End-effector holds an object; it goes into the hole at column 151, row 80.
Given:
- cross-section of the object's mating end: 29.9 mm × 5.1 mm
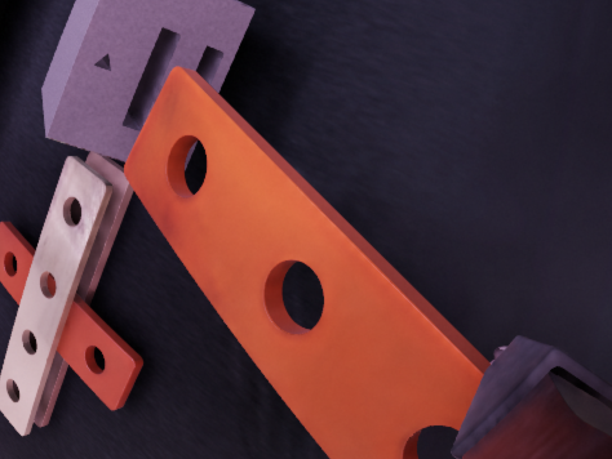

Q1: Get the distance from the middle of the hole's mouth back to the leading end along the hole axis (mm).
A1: 34.3 mm
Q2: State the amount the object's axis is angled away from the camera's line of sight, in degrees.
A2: 44°
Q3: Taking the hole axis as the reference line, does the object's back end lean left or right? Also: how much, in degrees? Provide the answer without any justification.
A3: right, 12°
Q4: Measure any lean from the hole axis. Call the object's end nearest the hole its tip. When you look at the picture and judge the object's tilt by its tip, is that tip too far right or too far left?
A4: The tip is too far left.
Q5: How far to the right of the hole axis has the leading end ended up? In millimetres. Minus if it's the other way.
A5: -6.7
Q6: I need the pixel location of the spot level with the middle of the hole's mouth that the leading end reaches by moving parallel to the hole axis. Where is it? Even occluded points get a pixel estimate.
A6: [128, 84]
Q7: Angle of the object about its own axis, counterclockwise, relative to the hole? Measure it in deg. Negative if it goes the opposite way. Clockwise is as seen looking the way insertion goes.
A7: 2
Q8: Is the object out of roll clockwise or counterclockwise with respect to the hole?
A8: counterclockwise
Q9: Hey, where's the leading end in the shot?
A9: [155, 120]
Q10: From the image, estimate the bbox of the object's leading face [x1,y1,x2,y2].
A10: [121, 62, 192, 171]
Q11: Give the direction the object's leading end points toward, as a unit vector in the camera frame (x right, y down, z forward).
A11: [-0.55, -0.55, 0.63]
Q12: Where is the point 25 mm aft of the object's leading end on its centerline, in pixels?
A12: [210, 189]
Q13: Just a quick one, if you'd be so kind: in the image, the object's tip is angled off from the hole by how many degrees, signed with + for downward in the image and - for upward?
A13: -18°
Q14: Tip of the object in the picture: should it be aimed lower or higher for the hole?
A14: lower
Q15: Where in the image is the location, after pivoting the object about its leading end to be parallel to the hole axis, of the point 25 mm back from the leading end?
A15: [185, 160]
